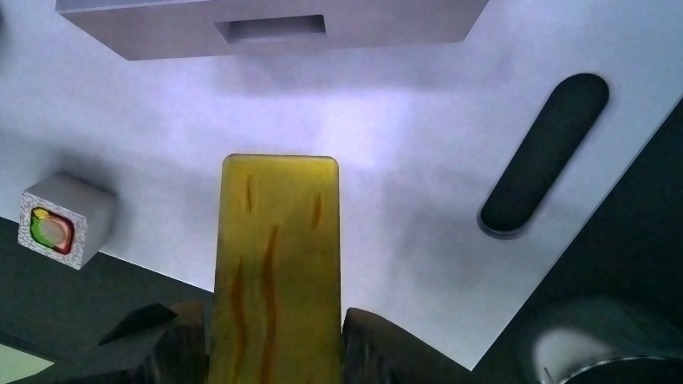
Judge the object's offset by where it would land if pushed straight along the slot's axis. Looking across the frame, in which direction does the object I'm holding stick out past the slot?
To the right.
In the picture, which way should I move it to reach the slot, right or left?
left
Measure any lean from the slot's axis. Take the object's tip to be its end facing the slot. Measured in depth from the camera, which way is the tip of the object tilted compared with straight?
Away from the camera
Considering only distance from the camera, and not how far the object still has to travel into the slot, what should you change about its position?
Move it closer to the camera
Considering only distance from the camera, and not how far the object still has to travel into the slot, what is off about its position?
It is too far from the camera
